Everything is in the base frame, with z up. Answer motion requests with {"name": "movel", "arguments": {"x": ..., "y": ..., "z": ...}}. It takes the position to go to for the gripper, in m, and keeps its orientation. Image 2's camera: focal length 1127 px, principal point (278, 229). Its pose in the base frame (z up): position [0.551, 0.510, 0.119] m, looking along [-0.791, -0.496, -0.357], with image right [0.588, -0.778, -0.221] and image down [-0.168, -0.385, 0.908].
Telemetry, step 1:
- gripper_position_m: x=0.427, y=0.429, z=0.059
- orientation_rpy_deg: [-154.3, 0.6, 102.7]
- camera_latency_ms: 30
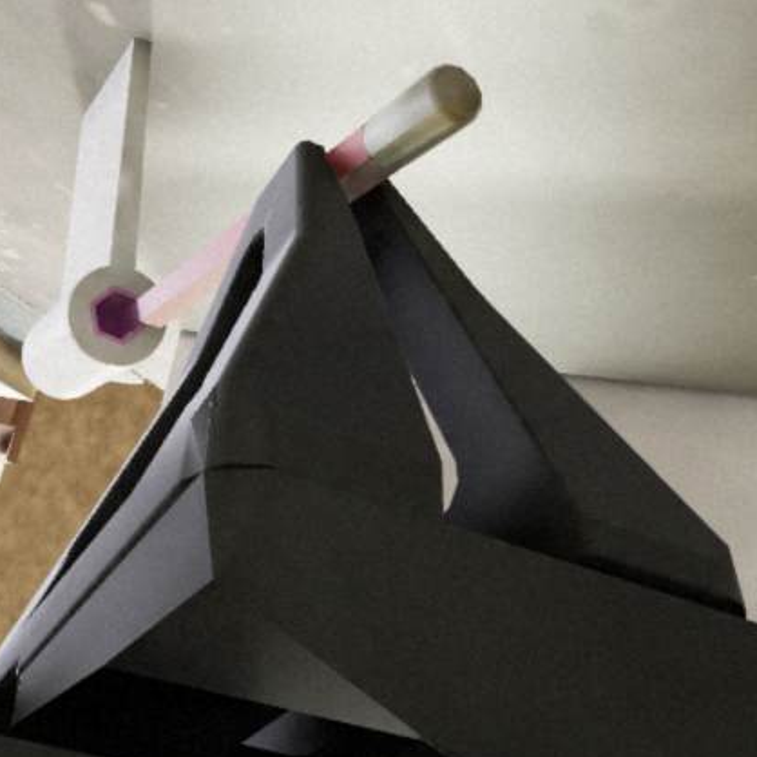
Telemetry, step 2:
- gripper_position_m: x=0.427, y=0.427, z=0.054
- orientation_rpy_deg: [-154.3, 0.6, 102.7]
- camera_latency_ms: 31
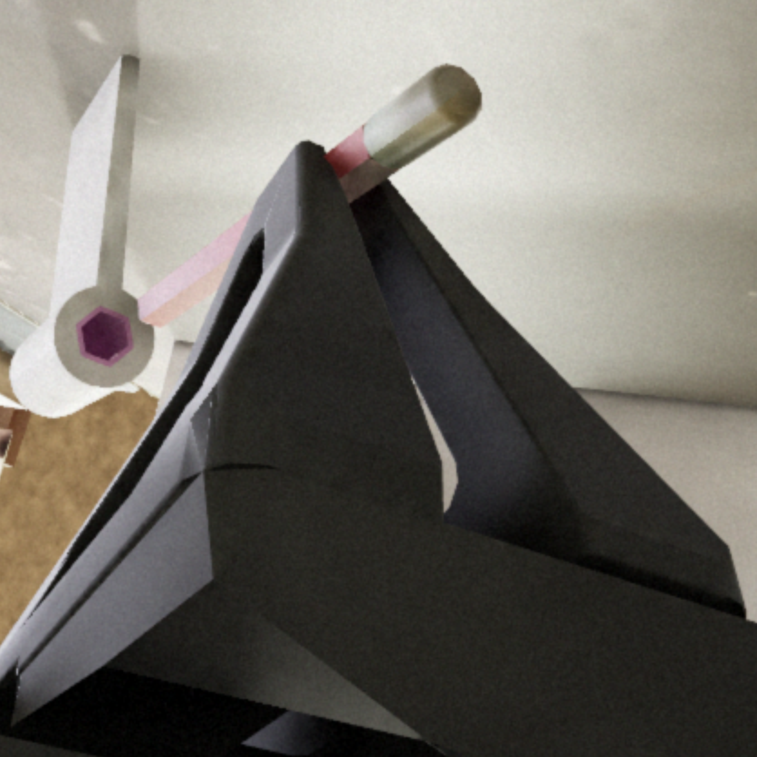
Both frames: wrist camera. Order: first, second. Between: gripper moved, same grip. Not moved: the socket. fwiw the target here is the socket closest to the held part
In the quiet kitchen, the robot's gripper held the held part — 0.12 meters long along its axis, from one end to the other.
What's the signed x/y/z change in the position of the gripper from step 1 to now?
x=0.000, y=-0.002, z=-0.005
